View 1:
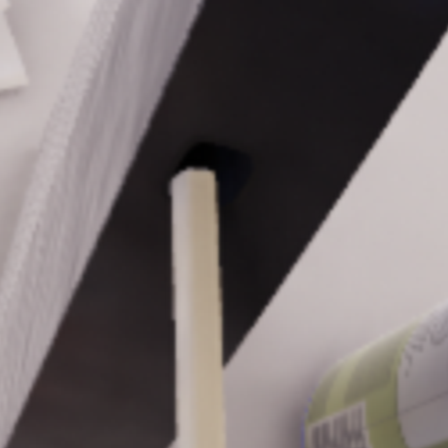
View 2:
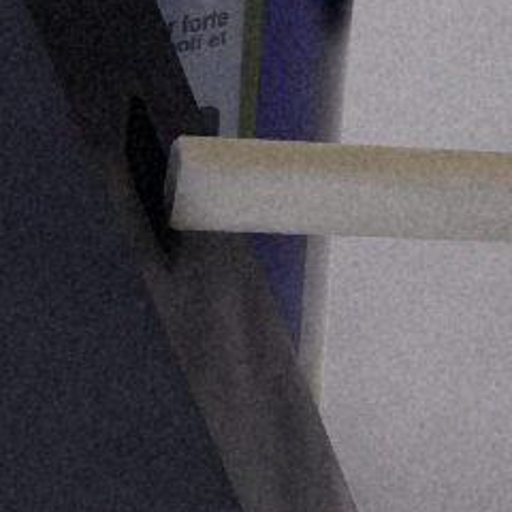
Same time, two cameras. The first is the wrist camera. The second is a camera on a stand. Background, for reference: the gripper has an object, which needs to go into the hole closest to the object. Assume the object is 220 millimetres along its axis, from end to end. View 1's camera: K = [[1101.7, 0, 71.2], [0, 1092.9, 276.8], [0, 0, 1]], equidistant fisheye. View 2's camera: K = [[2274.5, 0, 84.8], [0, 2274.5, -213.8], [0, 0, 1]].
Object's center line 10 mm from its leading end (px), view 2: (329, 189)
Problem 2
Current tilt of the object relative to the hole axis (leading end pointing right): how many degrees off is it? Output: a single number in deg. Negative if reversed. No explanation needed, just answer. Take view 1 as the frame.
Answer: -1
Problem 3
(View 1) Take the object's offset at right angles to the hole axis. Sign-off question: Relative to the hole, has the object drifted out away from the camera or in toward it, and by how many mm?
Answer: In toward the camera, 1.9 mm
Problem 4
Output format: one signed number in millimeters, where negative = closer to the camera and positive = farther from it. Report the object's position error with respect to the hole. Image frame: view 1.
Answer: -1.9
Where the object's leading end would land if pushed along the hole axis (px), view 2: (142, 187)
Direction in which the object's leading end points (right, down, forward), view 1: [-0.01, -0.98, 0.18]
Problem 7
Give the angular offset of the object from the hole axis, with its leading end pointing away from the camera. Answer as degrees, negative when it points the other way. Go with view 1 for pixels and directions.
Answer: -29
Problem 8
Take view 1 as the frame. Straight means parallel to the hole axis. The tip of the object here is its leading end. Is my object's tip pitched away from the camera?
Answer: No.
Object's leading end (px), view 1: (192, 175)
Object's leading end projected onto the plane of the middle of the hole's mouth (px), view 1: (192, 163)
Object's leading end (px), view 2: (170, 182)
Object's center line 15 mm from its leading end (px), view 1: (197, 314)
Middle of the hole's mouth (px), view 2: (151, 172)
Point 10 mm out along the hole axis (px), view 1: (214, 245)
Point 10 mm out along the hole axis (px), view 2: (305, 142)
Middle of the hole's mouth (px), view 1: (212, 175)
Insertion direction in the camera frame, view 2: [-0.94, 0.23, 0.25]
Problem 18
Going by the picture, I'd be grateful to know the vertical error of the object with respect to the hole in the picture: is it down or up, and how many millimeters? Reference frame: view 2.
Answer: Down, 0.8 mm
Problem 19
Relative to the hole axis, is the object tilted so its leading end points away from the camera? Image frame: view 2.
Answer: No
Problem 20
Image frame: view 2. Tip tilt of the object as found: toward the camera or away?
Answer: As found, the tip is tilted 26° toward the camera.
